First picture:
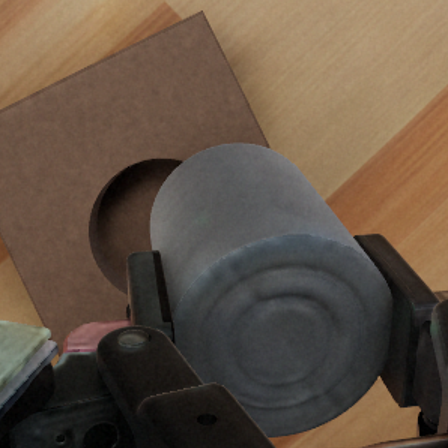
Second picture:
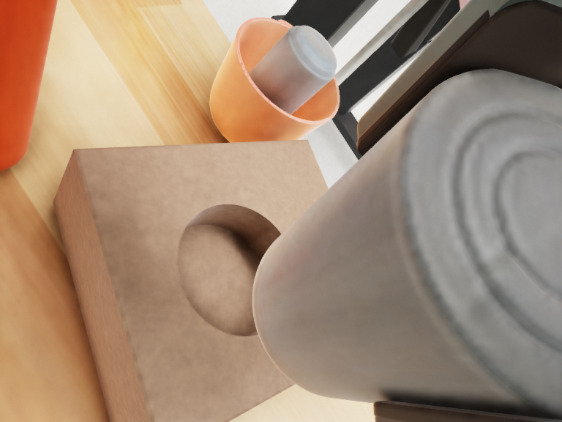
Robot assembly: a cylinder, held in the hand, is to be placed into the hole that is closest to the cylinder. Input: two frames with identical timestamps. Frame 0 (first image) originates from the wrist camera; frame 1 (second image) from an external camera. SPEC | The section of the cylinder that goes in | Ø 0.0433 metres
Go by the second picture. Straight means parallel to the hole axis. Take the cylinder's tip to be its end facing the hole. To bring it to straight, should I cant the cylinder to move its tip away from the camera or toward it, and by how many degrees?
Tip toward the camera, 17°
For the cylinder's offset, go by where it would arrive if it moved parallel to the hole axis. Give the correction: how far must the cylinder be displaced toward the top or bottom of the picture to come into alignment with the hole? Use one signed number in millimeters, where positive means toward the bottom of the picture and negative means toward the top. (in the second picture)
-20.5 mm
